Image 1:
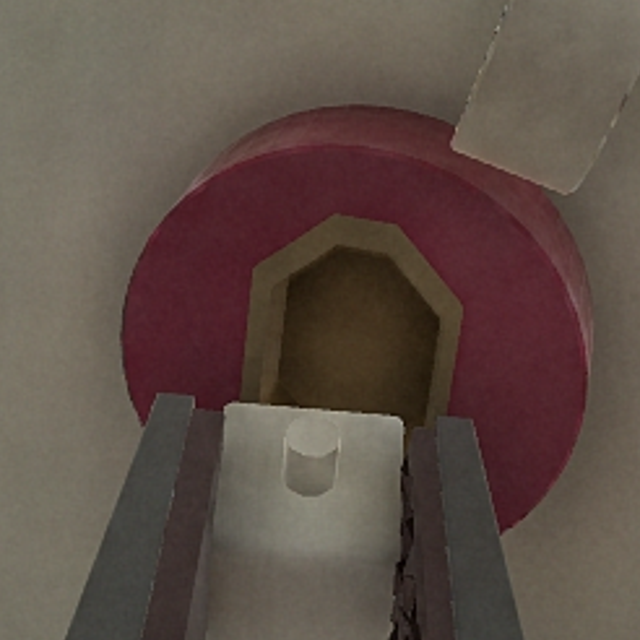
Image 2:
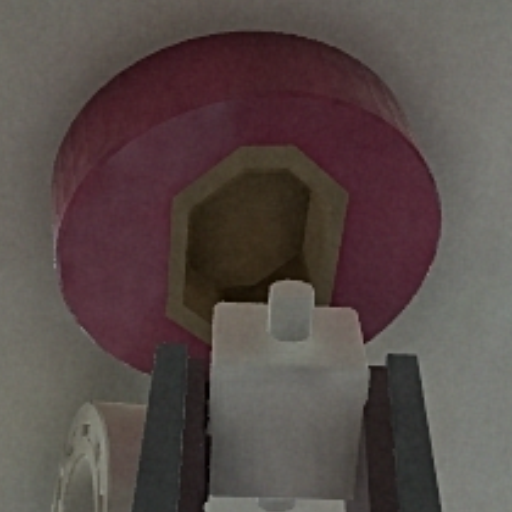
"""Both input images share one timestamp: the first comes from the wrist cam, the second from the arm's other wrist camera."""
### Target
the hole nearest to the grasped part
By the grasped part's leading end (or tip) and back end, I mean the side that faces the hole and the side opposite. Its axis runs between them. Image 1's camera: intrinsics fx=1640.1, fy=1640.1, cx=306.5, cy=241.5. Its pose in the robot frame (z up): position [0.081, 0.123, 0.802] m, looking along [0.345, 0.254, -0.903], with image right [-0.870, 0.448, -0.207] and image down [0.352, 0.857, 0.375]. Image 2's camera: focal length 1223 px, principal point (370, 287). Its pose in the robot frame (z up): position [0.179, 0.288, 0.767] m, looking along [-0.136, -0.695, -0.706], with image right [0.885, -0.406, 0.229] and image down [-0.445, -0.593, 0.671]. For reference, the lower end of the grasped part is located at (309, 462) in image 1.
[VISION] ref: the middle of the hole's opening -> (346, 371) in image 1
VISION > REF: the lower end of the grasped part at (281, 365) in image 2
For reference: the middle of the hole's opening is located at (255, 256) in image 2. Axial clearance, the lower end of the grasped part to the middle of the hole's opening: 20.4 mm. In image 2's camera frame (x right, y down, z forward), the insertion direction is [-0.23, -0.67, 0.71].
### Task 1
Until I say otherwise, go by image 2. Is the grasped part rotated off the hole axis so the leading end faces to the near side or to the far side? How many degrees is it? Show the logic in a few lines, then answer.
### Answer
Leading end at (281, 365)
10 mm back along its center line: (284, 404)
If it were straight, that would be at (297, 426)
The difference has a component of 19.8 px to the near side
At about 5.58 px/mm, that's 19.8 / 5.58 = 3.5 mm
Its back end leans asin(3.5 / 10) = 20° that way, so its leading end points to the far side
=> Far side, 20°
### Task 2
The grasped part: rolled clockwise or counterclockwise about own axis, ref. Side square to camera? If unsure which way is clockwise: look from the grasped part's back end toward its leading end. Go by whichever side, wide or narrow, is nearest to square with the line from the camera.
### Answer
Clockwise
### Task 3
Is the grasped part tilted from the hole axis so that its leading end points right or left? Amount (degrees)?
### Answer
Right, 5°
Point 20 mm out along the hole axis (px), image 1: (309, 461)
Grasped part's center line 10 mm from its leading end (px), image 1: (302, 544)
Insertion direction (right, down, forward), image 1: [0.21, -0.38, 0.90]
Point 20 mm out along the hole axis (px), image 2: (282, 362)
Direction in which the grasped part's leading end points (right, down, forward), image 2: [-0.10, -0.39, 0.91]
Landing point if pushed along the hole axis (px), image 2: (255, 257)
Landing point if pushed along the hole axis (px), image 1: (347, 370)
